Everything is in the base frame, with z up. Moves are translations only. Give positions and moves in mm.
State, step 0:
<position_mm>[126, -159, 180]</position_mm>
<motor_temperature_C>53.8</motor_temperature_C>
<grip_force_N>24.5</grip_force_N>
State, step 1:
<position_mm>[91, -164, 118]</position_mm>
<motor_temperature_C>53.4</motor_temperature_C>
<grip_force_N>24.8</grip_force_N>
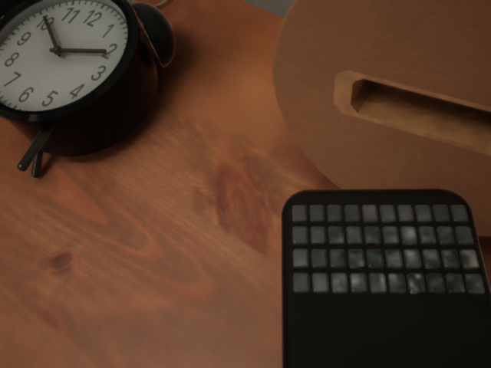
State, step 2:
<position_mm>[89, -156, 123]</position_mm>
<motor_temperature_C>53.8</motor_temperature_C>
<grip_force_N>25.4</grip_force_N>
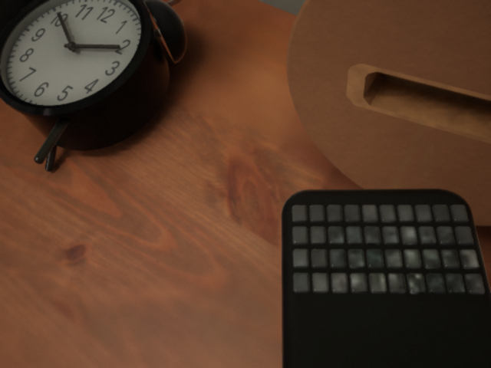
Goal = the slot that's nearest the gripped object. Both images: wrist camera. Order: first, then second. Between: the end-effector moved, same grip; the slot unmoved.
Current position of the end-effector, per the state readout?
[89, -156, 123]
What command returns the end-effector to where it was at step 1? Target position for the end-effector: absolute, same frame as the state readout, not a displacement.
[91, -164, 118]
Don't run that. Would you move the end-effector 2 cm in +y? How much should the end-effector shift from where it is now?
[0, 20, 0]
